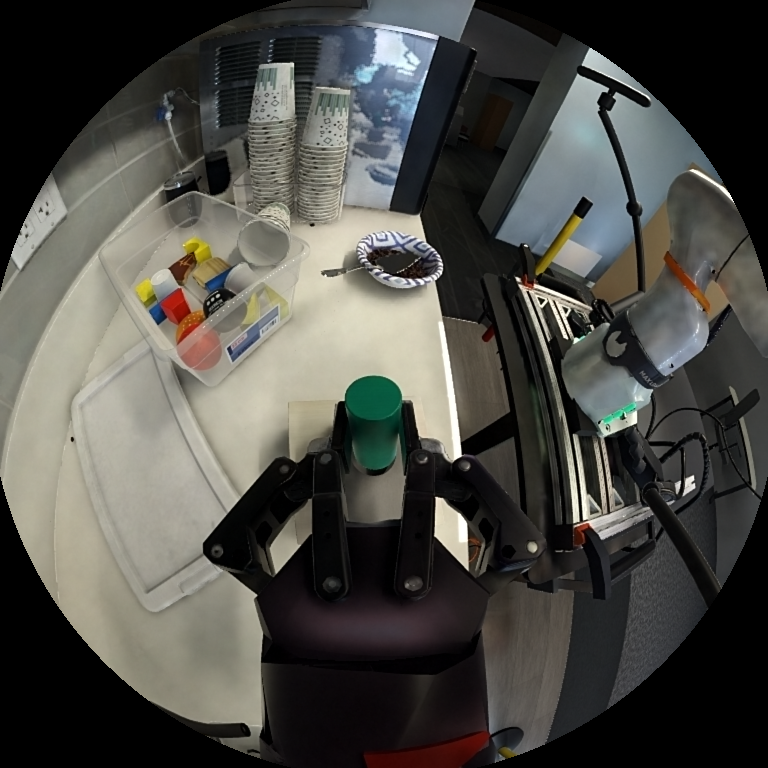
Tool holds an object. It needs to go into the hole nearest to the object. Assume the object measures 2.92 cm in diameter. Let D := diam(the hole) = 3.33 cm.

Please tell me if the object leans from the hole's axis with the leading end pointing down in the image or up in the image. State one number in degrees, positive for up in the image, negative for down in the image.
-13
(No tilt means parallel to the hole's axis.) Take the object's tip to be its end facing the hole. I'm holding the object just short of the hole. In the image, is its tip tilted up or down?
Down
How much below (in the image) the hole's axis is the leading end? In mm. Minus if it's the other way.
0.0
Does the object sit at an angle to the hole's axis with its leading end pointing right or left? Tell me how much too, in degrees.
10° right
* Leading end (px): (375, 450)
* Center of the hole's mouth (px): (373, 453)
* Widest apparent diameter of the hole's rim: 46 px
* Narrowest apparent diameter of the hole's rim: 44 px
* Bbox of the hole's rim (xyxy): [350, 431, 396, 475]
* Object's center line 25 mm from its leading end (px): (374, 432)
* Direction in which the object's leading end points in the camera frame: [-0.01, 0.65, 0.76]
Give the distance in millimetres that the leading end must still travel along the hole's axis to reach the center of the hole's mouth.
Can't tell exactly at this size: about 5 to 26 mm. A closer look would help.
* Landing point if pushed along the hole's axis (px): (373, 452)
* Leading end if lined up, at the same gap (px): (375, 450)
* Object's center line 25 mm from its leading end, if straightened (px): (382, 441)
